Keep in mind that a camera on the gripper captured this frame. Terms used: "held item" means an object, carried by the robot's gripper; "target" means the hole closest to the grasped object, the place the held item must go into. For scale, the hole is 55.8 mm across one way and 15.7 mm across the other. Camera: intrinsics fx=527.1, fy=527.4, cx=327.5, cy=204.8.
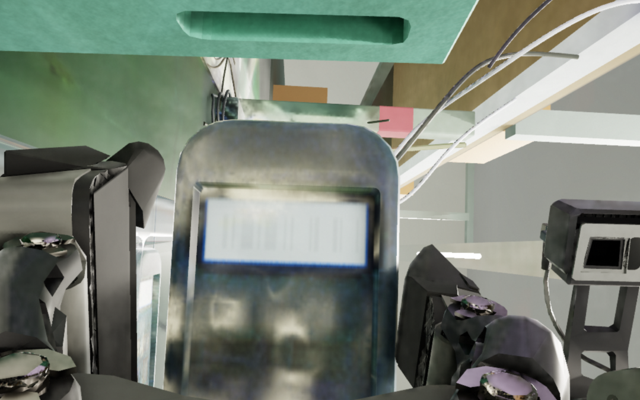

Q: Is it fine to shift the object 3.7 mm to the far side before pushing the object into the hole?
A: Not yet. That move goes the wrong way. Shift the object 3.7 mm to the near side. Then push it straight in.

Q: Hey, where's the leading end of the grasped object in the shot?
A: (291,123)

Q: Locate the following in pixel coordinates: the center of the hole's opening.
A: (294,28)

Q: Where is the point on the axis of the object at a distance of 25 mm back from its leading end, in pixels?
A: (287,225)

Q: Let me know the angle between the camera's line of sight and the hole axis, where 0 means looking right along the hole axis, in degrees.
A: 65.7

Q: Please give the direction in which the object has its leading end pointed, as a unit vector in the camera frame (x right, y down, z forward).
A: [0.03, -0.99, 0.11]

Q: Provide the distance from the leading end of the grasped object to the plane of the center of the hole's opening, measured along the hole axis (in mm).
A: 22.5

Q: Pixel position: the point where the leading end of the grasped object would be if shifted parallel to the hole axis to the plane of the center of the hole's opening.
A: (295,35)

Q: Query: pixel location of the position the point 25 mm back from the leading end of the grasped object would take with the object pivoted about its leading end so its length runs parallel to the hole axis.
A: (286,225)

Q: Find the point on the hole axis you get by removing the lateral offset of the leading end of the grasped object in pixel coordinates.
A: (290,119)
